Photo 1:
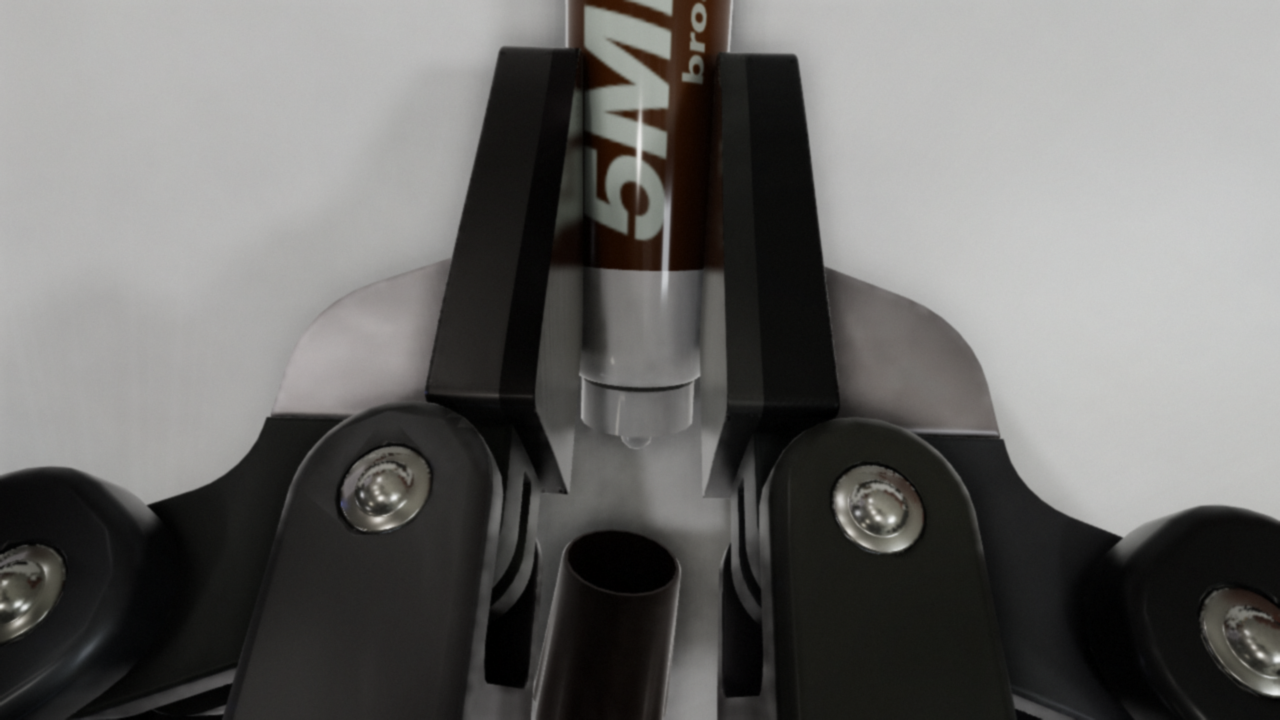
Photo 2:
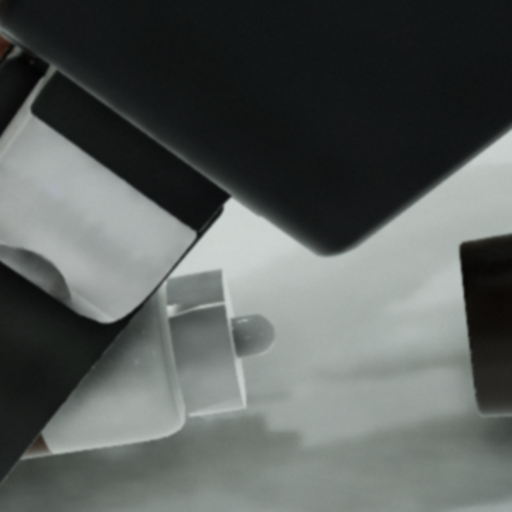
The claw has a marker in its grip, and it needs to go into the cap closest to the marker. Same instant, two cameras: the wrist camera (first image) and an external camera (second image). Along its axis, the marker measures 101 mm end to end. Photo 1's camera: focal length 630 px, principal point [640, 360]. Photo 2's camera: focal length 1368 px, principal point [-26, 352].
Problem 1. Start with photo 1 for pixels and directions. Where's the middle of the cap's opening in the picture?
[622, 559]

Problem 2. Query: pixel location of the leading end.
[636, 447]

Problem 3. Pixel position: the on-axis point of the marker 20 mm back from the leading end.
[640, 284]

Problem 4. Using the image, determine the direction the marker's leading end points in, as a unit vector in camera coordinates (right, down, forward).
[-0.03, 0.97, 0.24]

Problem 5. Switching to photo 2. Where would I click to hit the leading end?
[275, 331]

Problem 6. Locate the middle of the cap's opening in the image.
[468, 329]

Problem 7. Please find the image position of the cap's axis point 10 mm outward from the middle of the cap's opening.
[354, 341]

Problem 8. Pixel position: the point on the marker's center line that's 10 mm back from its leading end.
[170, 348]

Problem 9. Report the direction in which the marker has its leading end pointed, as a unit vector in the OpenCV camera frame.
[0.96, -0.16, -0.23]

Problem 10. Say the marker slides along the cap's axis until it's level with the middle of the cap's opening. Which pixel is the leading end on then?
[466, 310]

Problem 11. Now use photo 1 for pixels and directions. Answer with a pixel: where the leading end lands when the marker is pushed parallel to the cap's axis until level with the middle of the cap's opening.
[617, 568]

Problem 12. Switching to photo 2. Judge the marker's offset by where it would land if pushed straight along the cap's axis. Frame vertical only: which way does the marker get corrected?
Toward the bottom

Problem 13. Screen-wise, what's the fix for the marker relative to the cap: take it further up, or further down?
Take it further down on the screen.

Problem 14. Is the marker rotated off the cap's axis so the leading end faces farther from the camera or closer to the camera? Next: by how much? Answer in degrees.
6° farther

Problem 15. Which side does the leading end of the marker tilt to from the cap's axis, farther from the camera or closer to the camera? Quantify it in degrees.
6° farther

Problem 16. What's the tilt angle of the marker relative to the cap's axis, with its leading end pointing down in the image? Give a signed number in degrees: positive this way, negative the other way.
-3

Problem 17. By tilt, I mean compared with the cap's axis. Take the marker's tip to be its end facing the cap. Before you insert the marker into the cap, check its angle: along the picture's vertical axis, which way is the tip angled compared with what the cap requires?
Up

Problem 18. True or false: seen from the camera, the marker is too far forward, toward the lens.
True

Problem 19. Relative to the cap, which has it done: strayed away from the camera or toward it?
toward
